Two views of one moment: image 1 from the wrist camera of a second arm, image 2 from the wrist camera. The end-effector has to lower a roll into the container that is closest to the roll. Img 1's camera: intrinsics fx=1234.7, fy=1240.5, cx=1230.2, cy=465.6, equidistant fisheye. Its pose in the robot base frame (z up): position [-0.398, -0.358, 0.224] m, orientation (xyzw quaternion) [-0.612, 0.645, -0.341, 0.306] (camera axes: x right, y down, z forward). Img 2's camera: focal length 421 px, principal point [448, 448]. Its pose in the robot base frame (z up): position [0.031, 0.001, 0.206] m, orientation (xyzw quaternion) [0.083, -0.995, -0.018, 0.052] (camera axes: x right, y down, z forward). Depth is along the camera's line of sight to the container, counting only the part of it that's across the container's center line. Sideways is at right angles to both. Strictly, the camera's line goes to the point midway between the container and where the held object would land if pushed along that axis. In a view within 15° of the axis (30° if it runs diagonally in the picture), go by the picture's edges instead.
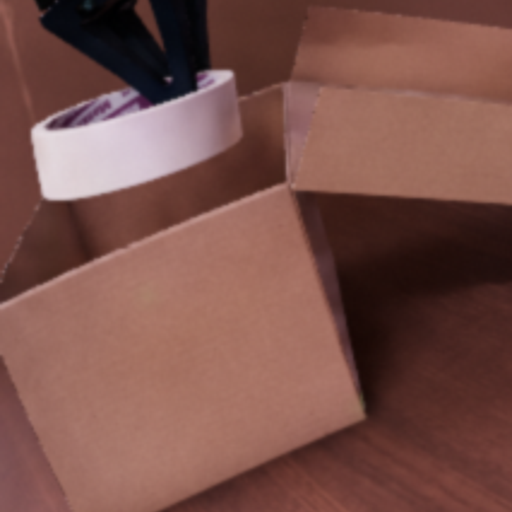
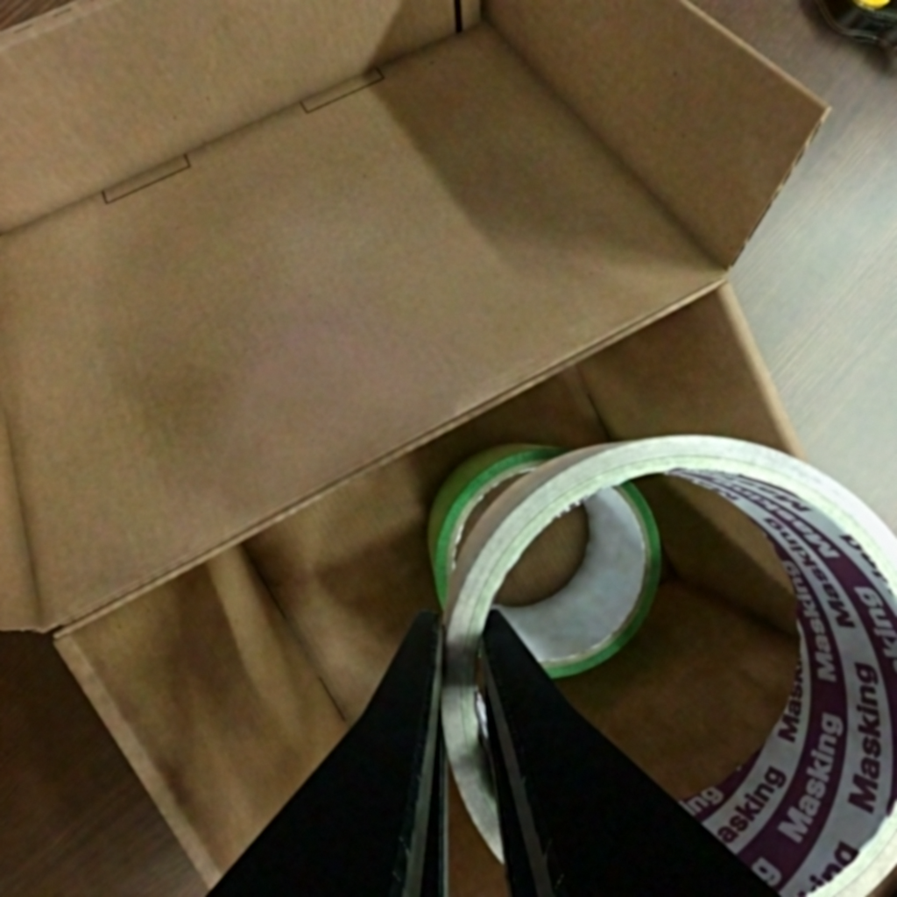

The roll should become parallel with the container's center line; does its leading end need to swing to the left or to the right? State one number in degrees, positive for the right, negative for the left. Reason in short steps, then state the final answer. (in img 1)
Leading end at [141, 162]
20 mm back along its center line: [133, 113]
If it were straight, that would be at [128, 115]
The difference has a component of 6.1 px to the right
At about 2.39 px/mm, that's 6.1 / 2.39 = 2.6 mm
Its back end leans asin(2.6 / 20) = 7° that way, so its leading end points to the left
So: 7
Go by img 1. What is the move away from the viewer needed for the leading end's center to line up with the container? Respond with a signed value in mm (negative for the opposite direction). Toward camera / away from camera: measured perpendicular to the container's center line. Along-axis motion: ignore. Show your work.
Img 1: leading end at [141, 162], container at [151, 177]
Img 2: leading end at [633, 634], container at [525, 666]
Let g be the gap along the axis, d the offset away from img 1's camera, and s the offset to the right in img 1
s ≈ -2.3 mm
In img 1 it looks 7.3 mm out along the axis: 0.98 g + 0.21 d = 7.3
In img 2 it looks 26.2 mm across the axis (right is positive): -0.98 d - 0.19 s = 26.2
Solving: g = 13.1 mm, d = -26.3 mm
So: 26.3
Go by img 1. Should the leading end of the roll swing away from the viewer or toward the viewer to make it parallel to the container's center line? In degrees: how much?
2° away
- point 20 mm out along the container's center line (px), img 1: [138, 132]
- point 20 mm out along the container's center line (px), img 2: [551, 718]
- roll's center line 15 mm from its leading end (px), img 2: [666, 664]
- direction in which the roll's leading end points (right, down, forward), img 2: [0.00, 0.04, 1.00]
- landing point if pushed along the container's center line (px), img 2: [607, 610]
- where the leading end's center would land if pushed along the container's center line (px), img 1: [151, 192]
